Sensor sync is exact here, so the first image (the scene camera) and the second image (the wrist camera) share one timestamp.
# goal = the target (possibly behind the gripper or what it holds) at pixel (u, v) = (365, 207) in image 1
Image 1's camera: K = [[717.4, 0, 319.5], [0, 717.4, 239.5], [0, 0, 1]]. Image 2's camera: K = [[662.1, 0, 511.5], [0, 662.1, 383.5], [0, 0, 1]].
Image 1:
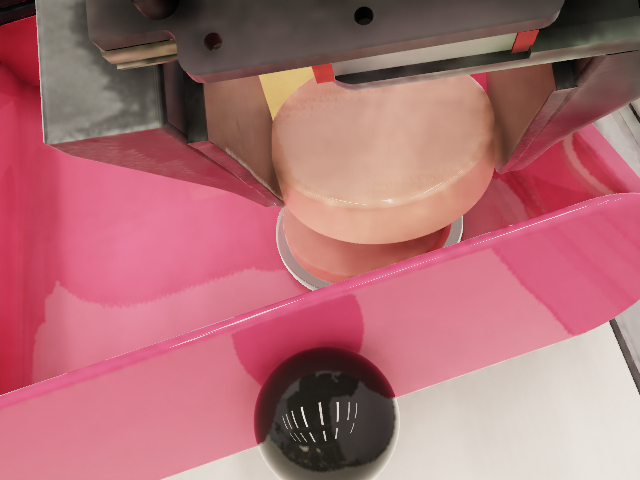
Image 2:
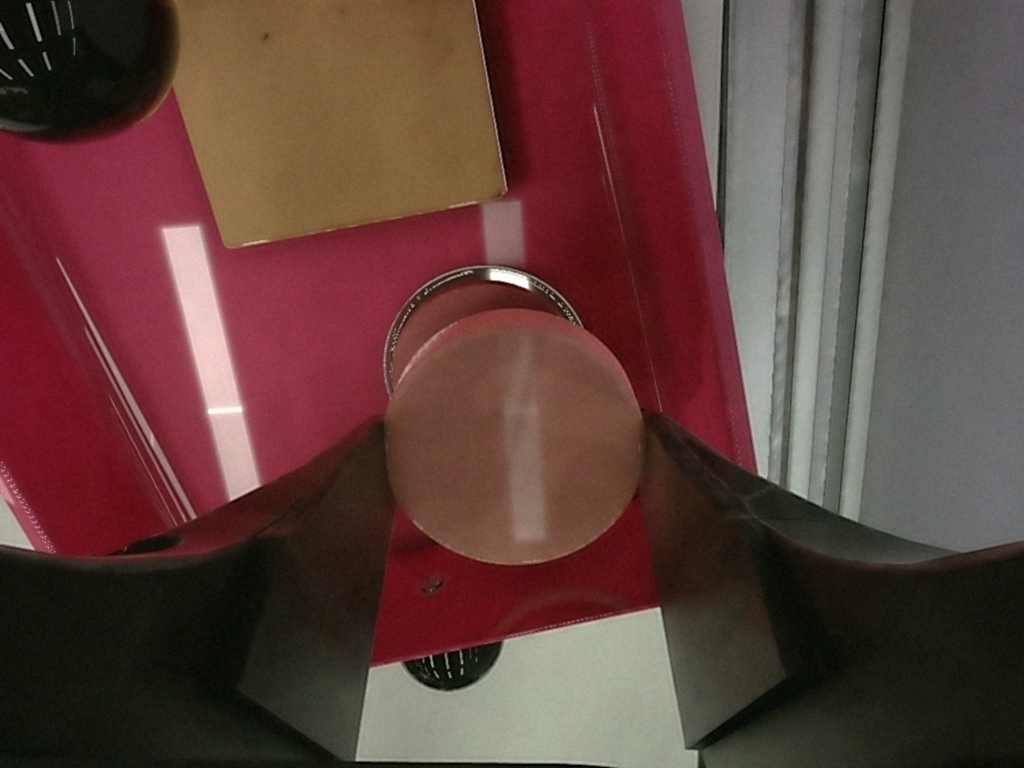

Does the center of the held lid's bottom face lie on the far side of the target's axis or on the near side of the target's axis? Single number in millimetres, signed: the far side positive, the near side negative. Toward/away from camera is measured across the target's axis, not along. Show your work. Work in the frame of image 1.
Image 1: leading end at (383, 161), target at (365, 207)
Image 2: leading end at (513, 428), target at (486, 377)
Let g be the gap along the axis, d the offset away from image 1's camera, and s the offset to the right in image 1
s ≈ 6.9 mm
In image 1 it looks 10.9 mm out along the axis: 0.68 g + 0.73 d - 0.02 s = 10.9
In image 2 it looks 10.6 mm out along the axis: 0.33 g - 0.93 d - 0.18 s = 10.6
Solving: g = 21.7 mm, d = -5.0 mm
Answer: -5.0
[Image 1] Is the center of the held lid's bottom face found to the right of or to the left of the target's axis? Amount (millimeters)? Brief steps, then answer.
Leading end at (383, 161), target at (365, 207)
Gap along the axis ≈ 21.5 mm
Pushed straight on, it lands at (391, 216)
Its miss has a component of 24.5 px right
Scale that way ≈ 3.55 px/mm
Offset = 24.5 / 3.55 = 6.9 mm
Answer: right, 6.9 mm
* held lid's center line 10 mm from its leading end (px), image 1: (379, 131)
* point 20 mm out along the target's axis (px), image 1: (356, 156)
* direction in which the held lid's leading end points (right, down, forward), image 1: [0.17, 0.64, 0.75]
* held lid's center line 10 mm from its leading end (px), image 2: (513, 447)
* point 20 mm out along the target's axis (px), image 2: (482, 407)
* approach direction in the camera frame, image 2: [0.01, -0.34, 0.94]
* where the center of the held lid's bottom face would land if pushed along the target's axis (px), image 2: (514, 395)
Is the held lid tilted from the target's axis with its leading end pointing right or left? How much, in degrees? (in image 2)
0°
